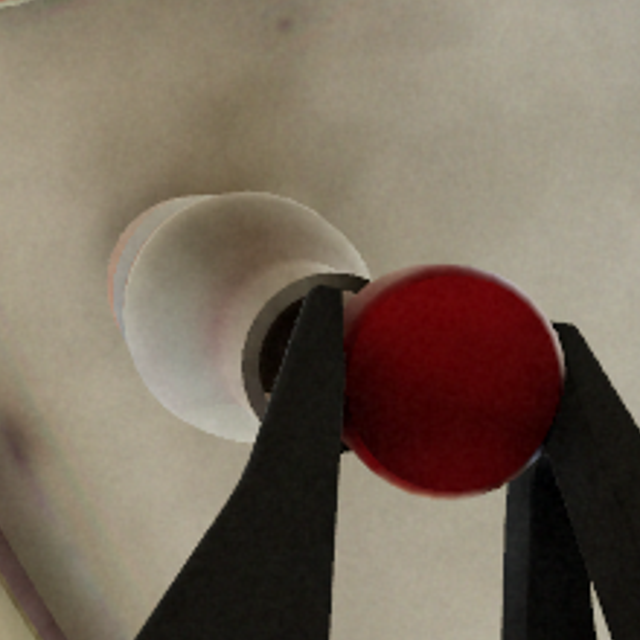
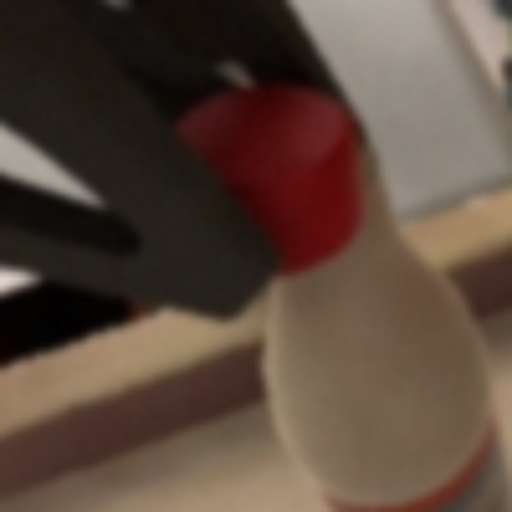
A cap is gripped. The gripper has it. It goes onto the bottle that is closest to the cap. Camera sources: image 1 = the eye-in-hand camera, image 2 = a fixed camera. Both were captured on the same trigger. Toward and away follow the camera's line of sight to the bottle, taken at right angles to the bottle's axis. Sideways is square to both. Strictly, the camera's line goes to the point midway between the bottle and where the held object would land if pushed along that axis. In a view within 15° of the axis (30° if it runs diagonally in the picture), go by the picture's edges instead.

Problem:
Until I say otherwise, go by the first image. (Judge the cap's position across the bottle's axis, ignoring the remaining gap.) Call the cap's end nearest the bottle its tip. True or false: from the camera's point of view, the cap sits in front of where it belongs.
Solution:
False

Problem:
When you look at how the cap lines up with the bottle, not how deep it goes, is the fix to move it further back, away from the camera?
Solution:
No

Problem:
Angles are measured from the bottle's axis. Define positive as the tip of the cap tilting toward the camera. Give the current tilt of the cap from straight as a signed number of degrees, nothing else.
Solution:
-10.0
